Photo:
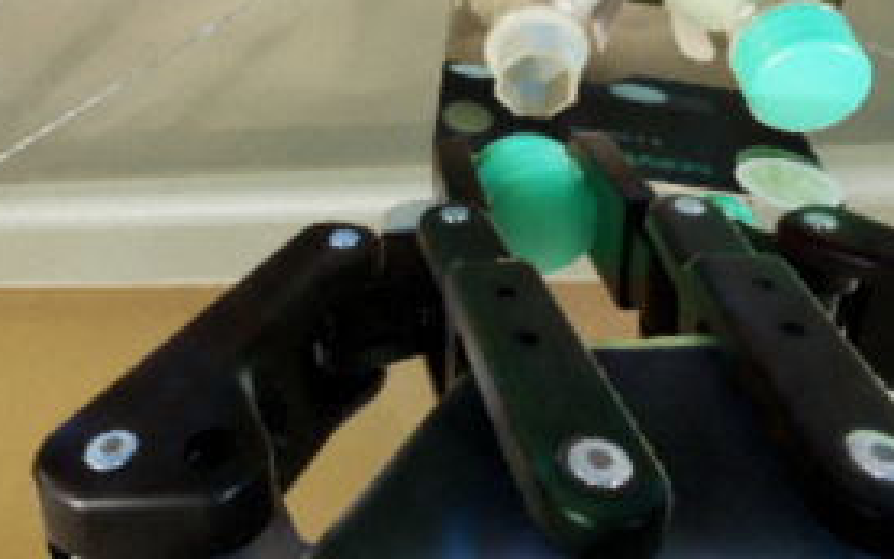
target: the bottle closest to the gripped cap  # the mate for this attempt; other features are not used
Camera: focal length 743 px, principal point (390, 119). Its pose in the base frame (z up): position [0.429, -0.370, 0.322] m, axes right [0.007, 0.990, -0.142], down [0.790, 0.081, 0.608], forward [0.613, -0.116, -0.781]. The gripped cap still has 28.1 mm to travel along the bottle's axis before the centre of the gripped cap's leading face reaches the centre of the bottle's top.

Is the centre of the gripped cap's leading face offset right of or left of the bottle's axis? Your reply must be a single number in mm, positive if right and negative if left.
-3.7

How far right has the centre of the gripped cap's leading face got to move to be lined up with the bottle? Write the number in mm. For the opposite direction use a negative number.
3.7

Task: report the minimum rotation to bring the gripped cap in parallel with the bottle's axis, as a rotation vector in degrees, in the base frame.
[9, 15, 0]

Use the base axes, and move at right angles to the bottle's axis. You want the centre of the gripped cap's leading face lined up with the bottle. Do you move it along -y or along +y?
+y

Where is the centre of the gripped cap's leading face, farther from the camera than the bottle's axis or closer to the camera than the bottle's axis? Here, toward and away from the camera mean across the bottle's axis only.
farther

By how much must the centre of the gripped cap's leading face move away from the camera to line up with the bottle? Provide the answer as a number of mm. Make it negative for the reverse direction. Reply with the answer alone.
-7.5

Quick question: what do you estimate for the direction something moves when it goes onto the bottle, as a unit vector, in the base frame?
[0.00, 0.00, -1.00]

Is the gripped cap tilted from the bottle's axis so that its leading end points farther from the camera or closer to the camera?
farther

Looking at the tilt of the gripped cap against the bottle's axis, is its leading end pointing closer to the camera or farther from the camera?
farther

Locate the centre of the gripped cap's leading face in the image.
(520, 186)

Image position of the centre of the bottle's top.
(536, 84)

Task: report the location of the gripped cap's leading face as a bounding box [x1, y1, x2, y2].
[462, 132, 580, 237]

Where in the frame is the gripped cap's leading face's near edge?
(517, 133)

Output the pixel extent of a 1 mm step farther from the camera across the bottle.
3.4

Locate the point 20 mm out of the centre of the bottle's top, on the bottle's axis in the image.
(537, 136)

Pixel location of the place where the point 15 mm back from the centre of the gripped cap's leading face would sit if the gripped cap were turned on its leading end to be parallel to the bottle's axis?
(520, 236)

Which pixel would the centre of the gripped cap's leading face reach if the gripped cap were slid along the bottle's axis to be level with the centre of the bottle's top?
(521, 109)
